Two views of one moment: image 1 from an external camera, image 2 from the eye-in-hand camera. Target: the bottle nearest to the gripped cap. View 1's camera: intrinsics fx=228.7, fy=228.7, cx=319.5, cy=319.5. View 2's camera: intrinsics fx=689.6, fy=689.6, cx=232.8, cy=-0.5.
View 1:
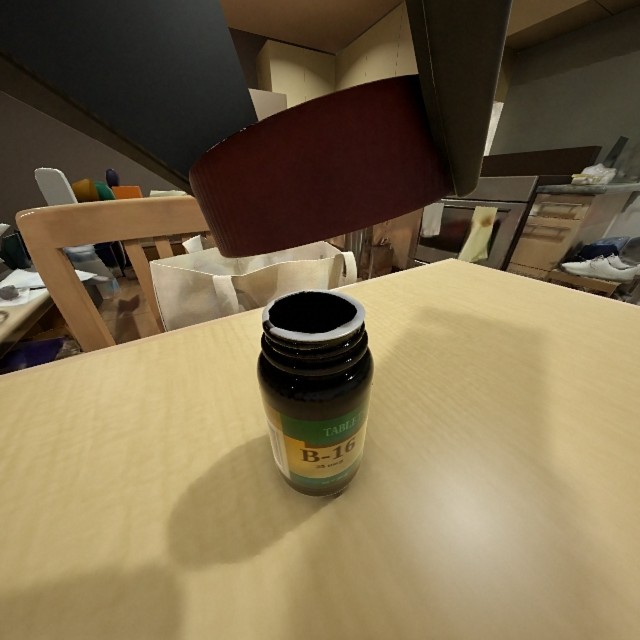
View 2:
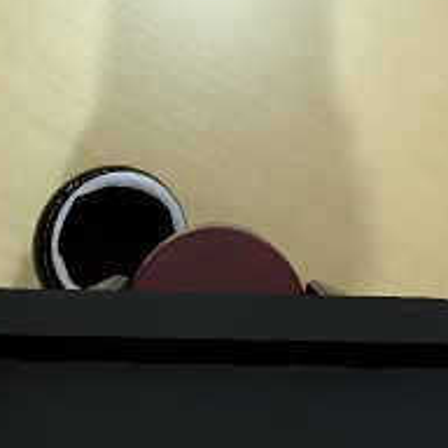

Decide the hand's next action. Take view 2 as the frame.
Tilt the gripped cap's rear end 13° to the right and 7° toward the top of the picture, pivoting on its leading end. Move the gripped cap 18.9 mm to the left and 17.5 mm toward the top of the picture. Then guide it straight on.
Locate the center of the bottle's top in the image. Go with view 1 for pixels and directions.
(313, 309)
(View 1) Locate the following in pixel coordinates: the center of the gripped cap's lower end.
(329, 218)
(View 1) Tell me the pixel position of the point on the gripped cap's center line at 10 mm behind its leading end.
(315, 154)
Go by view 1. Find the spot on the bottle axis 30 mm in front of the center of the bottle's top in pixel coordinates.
(310, 217)
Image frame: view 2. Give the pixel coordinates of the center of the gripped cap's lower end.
(216, 317)
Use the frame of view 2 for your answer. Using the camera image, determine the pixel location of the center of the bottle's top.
(121, 239)
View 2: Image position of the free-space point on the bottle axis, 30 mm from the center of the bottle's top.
(134, 234)
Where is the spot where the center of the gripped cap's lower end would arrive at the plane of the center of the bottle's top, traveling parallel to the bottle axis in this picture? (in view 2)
(188, 309)
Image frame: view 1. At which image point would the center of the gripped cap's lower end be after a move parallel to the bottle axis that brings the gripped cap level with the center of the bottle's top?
(329, 355)
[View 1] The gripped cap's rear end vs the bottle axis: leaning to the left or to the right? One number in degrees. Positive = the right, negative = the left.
-14
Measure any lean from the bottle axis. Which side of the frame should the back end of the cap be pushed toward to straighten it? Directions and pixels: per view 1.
Right
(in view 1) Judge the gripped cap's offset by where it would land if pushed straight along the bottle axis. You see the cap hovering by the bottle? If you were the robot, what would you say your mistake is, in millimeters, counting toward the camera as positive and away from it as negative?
+25.4 mm
